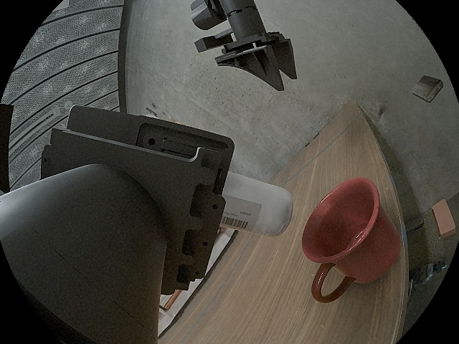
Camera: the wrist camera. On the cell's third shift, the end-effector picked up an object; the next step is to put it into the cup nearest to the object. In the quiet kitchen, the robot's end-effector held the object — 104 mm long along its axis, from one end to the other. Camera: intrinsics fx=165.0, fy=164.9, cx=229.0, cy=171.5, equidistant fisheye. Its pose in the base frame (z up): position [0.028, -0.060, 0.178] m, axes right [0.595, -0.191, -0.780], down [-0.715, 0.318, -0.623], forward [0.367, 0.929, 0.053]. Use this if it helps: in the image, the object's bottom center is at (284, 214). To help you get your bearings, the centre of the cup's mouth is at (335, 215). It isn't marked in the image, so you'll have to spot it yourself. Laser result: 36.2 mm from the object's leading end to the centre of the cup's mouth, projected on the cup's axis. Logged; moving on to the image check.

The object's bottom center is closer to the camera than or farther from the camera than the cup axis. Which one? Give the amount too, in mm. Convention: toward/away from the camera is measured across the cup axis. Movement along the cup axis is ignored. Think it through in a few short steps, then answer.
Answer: Bottom at (284, 214), cup at (335, 215)
Gap along the axis ≈ 36.2 mm
Pushed straight in, it lands at (308, 233)
Its miss has a component of 9.8 px farther from the camera
Scale that way ≈ 0.52 px/mm
Offset = 9.8 / 0.52 = 18.8 mm
So: 18.8 mm farther
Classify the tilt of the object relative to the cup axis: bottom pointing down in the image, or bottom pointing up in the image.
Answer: up
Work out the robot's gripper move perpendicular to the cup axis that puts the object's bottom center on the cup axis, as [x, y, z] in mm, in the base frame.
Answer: [18.8, -30.9, 0.0]
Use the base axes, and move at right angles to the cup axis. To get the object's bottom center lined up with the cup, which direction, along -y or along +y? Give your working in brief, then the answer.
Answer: Move down in the image ≈ -31.0 mm, along [-0.89, 0.46, 0.00]
Move farther from the camera ≈ -18.7 mm, along [0.46, 0.89, 0.00]
y: -31.0 × 0.46 + -18.7 × 0.89 = -30.9 mm
So: -y
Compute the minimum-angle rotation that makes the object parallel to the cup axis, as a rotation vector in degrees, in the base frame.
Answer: [6, 22, 0]
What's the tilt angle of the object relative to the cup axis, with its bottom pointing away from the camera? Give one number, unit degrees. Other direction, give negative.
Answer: 5
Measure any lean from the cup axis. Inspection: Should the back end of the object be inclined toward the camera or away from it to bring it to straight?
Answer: The back end should be inclined 5° away from the camera.
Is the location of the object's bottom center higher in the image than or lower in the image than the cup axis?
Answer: lower
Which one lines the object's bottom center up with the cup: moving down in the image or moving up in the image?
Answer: up
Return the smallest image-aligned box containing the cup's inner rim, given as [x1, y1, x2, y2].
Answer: [303, 179, 373, 257]
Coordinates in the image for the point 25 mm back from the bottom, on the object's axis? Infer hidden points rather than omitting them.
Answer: (261, 208)
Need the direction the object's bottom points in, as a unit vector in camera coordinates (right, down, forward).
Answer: [0.96, 0.28, 0.00]
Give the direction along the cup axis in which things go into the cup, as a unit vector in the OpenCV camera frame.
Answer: [0.78, 0.62, -0.05]
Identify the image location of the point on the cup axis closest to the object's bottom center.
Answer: (311, 193)
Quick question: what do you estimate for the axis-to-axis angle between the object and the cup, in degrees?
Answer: 23
